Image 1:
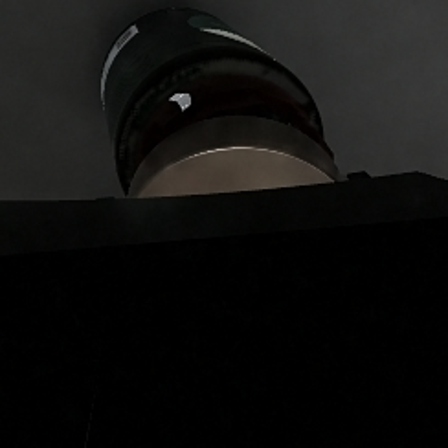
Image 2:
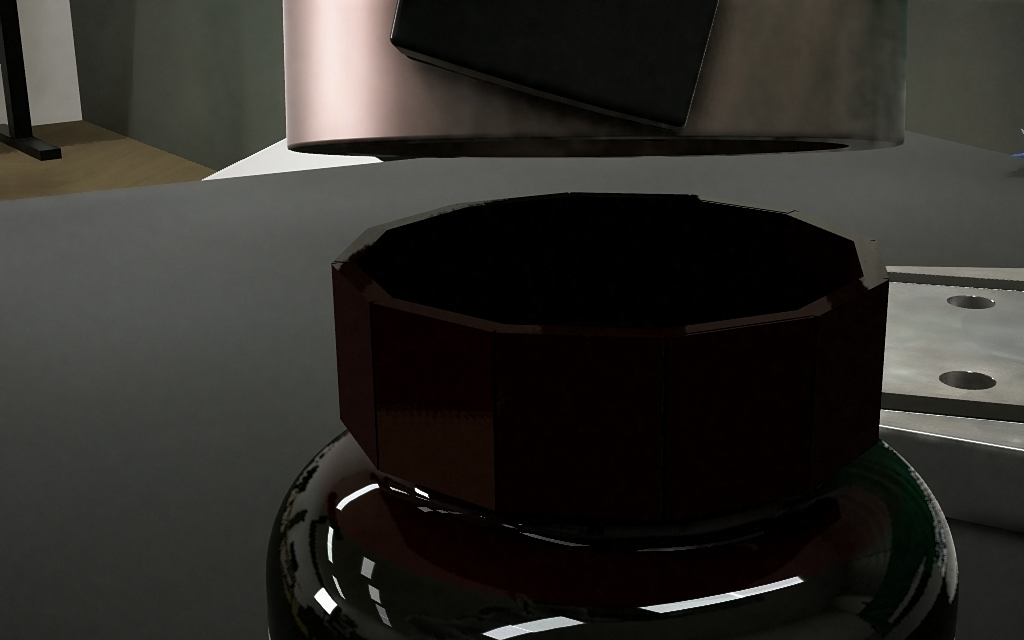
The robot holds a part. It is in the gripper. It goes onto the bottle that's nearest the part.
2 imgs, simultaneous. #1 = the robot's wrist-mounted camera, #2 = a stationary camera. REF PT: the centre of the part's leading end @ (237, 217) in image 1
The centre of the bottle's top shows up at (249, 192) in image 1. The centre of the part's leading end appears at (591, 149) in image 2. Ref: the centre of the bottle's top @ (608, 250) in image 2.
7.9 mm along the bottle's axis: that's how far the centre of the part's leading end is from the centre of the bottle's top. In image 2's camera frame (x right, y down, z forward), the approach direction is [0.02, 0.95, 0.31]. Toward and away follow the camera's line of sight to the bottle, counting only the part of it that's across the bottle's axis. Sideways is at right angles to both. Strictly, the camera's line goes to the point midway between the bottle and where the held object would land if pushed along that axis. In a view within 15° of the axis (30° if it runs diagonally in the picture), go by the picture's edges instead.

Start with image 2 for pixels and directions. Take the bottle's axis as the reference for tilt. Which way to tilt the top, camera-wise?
Toward the camera.
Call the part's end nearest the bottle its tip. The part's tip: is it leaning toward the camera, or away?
toward
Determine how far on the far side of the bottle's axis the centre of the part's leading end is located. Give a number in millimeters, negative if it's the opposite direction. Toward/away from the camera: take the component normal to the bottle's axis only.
5.6
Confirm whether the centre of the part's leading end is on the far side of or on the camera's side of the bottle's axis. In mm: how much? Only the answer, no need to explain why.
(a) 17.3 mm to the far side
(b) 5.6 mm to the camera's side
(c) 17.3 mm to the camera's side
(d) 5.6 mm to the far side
d
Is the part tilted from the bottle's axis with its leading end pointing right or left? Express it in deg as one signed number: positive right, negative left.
0.3
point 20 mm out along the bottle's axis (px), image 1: (273, 227)
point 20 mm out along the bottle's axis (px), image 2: (609, 19)
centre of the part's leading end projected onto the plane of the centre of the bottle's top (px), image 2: (591, 234)
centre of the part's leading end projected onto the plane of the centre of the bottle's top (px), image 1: (229, 203)
